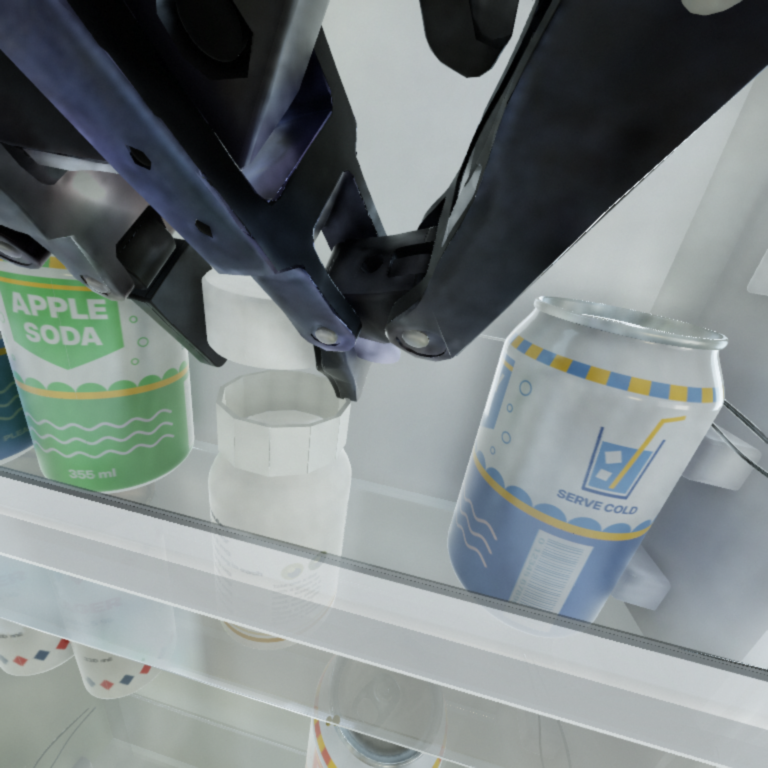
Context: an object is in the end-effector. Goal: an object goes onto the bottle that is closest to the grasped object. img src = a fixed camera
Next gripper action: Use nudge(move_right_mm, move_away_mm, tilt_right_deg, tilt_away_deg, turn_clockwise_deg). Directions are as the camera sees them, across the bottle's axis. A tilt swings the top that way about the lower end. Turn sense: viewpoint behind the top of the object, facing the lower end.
nudge(1.4, -14.9, 3, 6, 0)
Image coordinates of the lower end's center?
[284, 337]
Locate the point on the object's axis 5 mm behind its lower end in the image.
[284, 323]
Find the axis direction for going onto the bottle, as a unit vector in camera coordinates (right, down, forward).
[-0.15, 0.91, 0.38]
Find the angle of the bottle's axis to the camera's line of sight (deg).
64 deg
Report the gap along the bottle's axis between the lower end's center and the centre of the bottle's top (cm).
1.3 cm
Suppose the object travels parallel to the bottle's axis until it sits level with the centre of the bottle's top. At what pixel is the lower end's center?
[283, 374]
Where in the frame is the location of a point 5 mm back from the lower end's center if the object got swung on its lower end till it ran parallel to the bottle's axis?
[285, 322]
